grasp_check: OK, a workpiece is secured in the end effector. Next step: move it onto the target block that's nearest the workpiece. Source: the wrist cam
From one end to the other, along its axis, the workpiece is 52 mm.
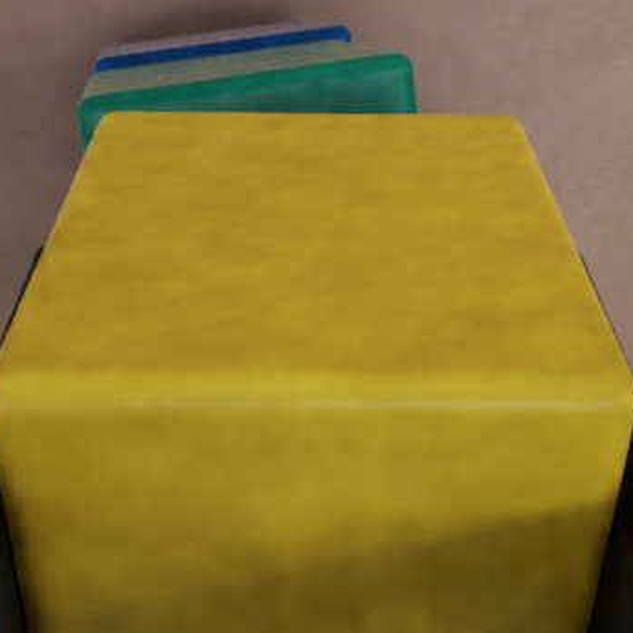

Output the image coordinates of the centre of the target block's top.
[272, 241]
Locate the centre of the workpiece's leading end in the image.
[310, 276]
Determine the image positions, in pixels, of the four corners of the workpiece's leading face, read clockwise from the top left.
[101, 106], [519, 110], [482, 416], [133, 416]
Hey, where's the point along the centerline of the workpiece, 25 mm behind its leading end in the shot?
[310, 402]
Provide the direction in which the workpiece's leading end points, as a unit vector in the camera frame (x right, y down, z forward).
[-0.02, -0.49, 0.87]
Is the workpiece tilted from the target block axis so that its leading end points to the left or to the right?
right
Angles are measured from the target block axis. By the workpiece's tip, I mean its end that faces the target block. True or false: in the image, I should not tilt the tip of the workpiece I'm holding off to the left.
False
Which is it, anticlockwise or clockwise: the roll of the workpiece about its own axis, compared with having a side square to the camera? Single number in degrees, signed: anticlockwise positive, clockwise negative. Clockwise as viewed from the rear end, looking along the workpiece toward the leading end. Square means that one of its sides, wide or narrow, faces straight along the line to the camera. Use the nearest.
-0.7
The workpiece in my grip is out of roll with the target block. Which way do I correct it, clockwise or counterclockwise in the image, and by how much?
Counterclockwise, by 6.3°.
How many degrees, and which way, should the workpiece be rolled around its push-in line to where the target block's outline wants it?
6.3° counterclockwise.
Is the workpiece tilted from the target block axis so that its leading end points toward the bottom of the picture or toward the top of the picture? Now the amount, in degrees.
17.8° up
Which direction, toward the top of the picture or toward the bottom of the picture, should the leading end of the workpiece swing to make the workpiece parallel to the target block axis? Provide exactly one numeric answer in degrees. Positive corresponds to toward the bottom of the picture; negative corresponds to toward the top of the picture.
+17.8
